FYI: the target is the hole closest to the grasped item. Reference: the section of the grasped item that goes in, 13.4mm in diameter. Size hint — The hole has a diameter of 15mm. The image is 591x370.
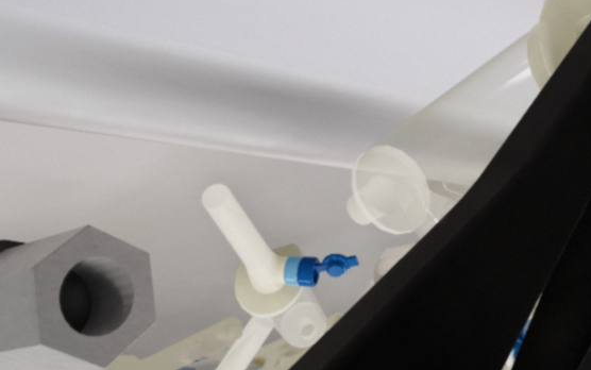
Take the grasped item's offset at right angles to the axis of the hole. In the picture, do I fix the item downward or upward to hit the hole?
Fix it downward in the picture.

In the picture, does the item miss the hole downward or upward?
It misses upward in the picture.

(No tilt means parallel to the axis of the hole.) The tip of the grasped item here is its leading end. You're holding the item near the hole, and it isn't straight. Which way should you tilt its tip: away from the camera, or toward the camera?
toward

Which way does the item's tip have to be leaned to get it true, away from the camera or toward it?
Toward

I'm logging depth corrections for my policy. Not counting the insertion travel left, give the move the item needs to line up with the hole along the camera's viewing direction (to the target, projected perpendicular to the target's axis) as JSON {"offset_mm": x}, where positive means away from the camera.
{"offset_mm": 4.2}

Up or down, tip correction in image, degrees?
Up 13°

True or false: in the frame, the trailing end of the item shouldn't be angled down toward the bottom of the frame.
False
